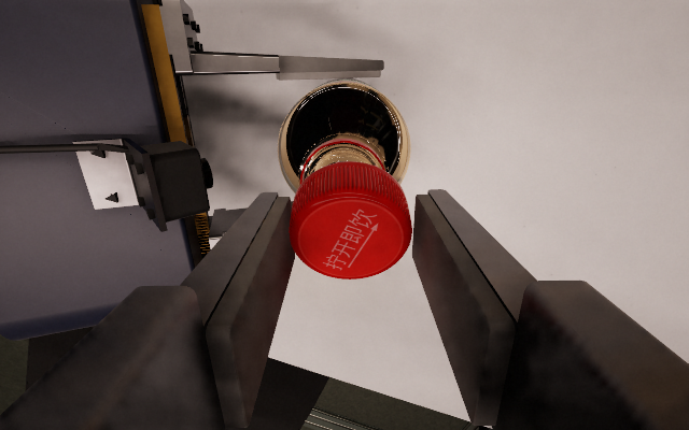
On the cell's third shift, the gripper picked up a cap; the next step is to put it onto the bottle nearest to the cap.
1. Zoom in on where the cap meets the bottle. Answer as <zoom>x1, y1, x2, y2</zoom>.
<zoom>210, 80, 450, 320</zoom>
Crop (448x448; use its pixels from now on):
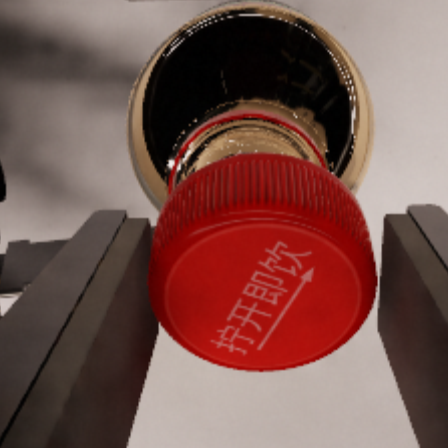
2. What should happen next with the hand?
Tilt the cap's rear end 16 deg to the near side, pivoting on its leading end. Move the cap 2 mm left and 3 mm to the far side. Then guide it straight on.
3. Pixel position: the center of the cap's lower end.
[261, 242]
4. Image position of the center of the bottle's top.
[248, 215]
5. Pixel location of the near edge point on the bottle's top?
[248, 142]
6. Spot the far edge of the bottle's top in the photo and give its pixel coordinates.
[249, 282]
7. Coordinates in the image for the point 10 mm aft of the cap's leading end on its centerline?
[262, 289]
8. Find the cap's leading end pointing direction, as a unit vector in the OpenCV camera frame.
[-0.01, -0.62, 0.78]
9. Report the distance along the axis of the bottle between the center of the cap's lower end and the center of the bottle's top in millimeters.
18 mm
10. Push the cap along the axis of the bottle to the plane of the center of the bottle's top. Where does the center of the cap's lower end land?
[260, 201]
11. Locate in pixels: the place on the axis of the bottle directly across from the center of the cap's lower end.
[247, 258]
